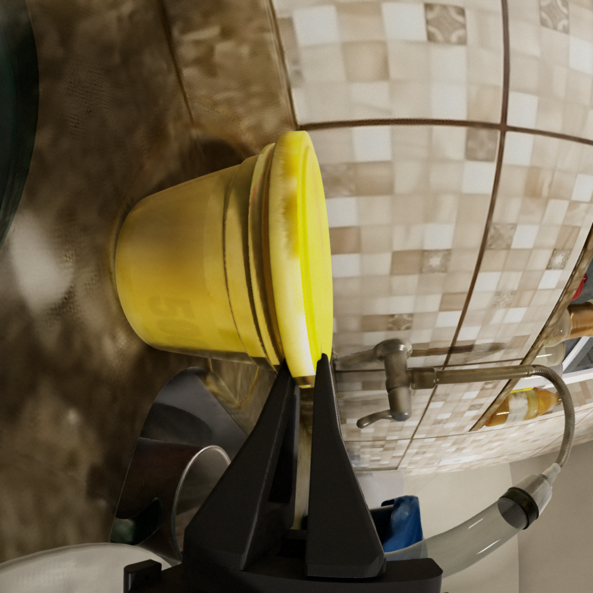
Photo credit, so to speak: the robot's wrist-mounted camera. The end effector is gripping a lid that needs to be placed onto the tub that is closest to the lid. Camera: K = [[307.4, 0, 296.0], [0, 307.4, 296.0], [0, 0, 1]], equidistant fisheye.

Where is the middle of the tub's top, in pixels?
(295, 260)
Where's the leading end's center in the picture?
(302, 259)
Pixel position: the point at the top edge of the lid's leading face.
(293, 140)
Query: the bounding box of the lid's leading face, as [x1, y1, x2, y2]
[267, 132, 317, 387]
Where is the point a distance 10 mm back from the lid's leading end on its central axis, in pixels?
(323, 258)
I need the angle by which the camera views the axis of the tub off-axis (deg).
79 degrees
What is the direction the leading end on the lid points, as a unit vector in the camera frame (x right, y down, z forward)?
[-0.98, 0.05, 0.18]
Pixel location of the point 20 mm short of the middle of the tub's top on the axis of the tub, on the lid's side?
(336, 258)
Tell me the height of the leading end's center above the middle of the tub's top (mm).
4.0 mm
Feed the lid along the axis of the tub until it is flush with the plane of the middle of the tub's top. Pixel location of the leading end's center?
(293, 260)
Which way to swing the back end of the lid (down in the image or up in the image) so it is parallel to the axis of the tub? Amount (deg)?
0 degrees
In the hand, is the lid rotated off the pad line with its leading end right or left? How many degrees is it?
left, 90 degrees
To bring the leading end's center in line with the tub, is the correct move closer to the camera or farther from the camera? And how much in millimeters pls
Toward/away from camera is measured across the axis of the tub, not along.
Hard to tell from this view: somewhere between 1.0 mm farther and 13.0 mm farther. A closer look or another angle would help.
